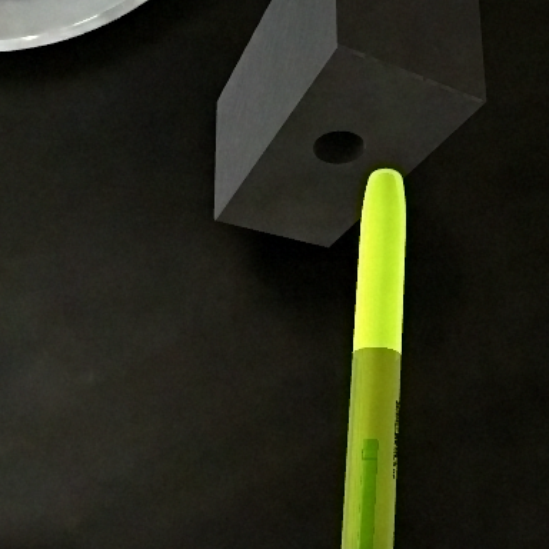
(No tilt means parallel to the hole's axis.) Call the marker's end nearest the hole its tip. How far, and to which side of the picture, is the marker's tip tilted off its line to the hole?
4.5° to the right
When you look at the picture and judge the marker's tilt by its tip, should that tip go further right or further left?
The tip should go further left.
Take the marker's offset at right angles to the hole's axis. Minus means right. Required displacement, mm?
13 mm
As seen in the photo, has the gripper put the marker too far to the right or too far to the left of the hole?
It has put it too far to the right.
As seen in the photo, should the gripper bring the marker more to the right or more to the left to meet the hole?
It should bring it more to the left.
